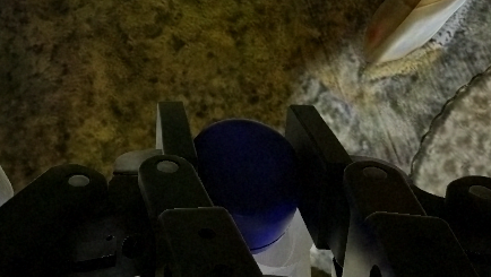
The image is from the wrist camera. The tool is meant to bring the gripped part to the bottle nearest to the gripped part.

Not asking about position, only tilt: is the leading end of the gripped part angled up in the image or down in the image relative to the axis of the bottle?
down
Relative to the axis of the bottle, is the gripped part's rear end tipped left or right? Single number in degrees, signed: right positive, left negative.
-6
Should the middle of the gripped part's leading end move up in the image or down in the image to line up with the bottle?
down
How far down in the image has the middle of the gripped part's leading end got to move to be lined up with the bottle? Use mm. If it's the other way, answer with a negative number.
+3.5
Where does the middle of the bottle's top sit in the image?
[271, 217]
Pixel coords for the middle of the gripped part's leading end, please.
[234, 200]
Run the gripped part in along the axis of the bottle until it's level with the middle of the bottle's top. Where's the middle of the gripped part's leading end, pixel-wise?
[229, 204]
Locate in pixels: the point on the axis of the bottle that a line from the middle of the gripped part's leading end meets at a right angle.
[277, 213]
